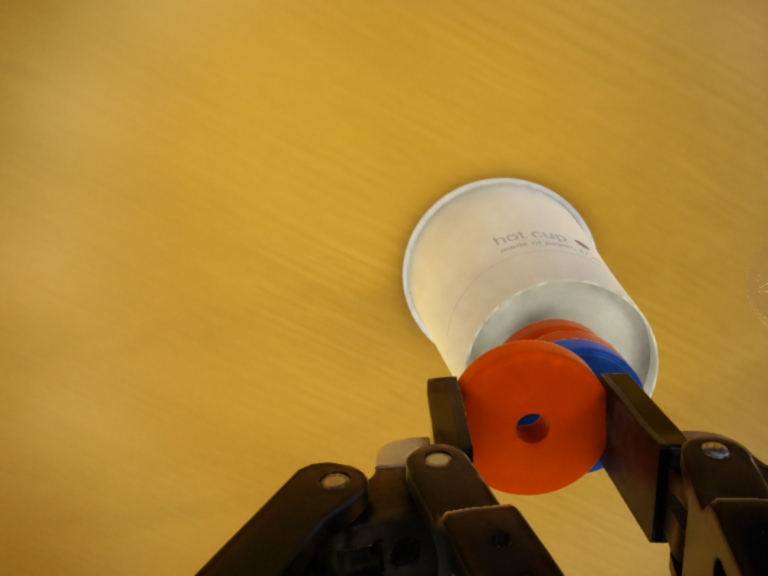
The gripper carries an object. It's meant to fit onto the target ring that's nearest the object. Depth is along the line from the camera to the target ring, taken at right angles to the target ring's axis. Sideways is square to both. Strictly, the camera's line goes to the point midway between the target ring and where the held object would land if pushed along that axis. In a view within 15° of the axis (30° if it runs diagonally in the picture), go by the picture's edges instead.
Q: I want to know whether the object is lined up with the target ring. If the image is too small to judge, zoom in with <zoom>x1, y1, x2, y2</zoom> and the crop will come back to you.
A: <zoom>300, 136, 740, 576</zoom>
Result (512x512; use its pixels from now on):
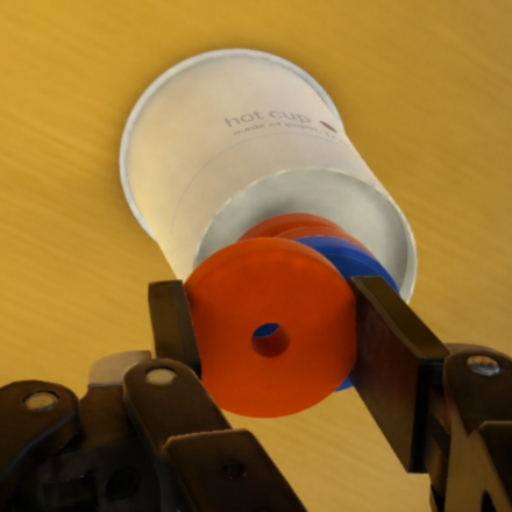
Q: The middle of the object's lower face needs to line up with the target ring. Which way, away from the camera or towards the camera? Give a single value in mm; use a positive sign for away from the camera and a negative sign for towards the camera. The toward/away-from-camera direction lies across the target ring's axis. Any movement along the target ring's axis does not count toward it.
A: 15.4
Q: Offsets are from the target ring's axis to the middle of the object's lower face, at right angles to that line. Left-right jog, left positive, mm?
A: -11.2 mm
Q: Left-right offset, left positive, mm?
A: 11.2 mm
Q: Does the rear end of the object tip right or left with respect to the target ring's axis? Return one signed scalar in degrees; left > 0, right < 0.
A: 1
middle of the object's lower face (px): (260, 317)
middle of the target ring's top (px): (323, 325)
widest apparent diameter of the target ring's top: 165 px
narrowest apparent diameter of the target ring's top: 143 px
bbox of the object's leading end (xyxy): [172, 235, 349, 395]
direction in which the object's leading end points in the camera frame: [0.00, -0.30, 0.96]
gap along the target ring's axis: 11.7 mm
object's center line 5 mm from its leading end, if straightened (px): (266, 328)
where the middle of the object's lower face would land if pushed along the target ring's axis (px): (250, 293)
